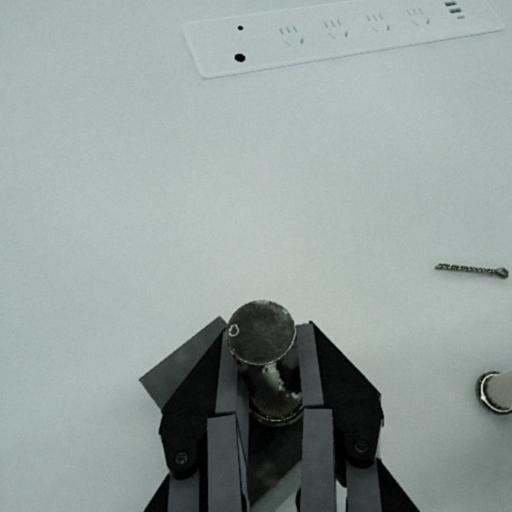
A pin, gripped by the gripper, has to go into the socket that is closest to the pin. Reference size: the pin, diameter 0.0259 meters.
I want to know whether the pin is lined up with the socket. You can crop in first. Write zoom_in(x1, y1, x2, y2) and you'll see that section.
zoom_in(170, 242, 440, 512)
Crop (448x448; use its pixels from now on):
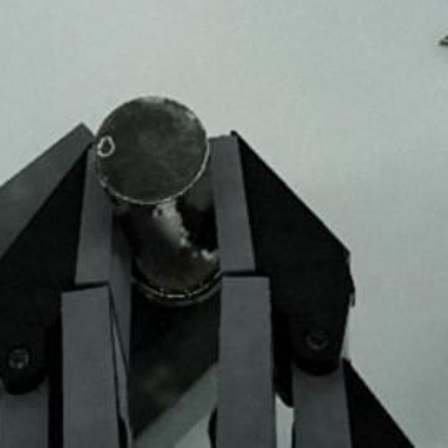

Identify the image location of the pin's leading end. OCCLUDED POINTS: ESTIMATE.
(178, 251)

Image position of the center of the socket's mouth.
(123, 295)

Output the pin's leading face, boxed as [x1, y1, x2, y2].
[124, 198, 233, 308]

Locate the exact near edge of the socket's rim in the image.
(141, 351)

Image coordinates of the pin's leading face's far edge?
(159, 202)

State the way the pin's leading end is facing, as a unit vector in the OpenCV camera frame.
[0.11, 0.51, 0.85]

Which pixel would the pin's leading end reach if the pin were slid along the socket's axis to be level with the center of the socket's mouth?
(180, 259)

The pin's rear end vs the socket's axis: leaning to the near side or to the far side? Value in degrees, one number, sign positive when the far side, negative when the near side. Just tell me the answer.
-4.1

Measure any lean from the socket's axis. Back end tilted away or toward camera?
toward

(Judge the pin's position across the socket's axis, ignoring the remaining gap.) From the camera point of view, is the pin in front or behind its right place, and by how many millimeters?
Behind, 3.4 mm

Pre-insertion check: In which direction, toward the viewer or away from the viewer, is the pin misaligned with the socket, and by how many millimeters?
Away from the viewer, 3.4 mm
